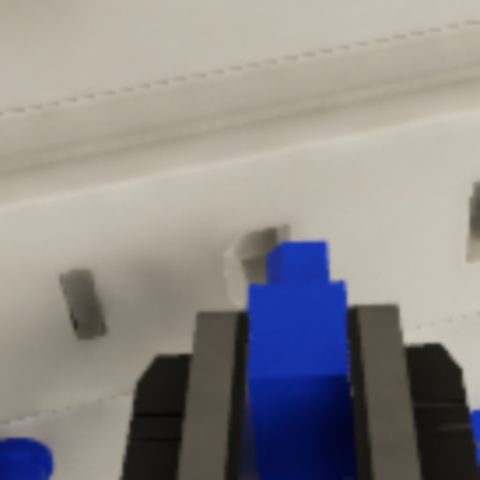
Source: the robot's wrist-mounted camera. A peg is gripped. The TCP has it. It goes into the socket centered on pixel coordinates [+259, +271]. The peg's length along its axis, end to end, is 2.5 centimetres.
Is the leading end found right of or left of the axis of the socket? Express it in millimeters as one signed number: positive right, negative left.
5.0

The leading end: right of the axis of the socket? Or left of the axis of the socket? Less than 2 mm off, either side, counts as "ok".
right

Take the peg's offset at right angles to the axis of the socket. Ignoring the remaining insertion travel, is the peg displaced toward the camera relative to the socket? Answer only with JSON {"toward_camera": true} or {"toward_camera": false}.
{"toward_camera": true}

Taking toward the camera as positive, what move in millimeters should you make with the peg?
-15.5 mm

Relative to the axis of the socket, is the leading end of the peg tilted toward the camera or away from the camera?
away

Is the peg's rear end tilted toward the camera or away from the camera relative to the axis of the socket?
toward

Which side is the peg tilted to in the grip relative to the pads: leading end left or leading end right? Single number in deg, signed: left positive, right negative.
0

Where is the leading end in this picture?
(300, 286)

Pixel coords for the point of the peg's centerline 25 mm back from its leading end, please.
(302, 430)

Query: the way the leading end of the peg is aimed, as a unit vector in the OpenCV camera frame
[-0.04, -0.70, 0.71]

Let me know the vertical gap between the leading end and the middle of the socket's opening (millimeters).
17.0 mm

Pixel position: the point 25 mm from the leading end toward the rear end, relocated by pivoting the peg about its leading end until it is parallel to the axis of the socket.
(348, 437)

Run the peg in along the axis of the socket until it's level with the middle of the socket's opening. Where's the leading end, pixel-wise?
(271, 197)

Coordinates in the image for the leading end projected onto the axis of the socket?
(285, 359)
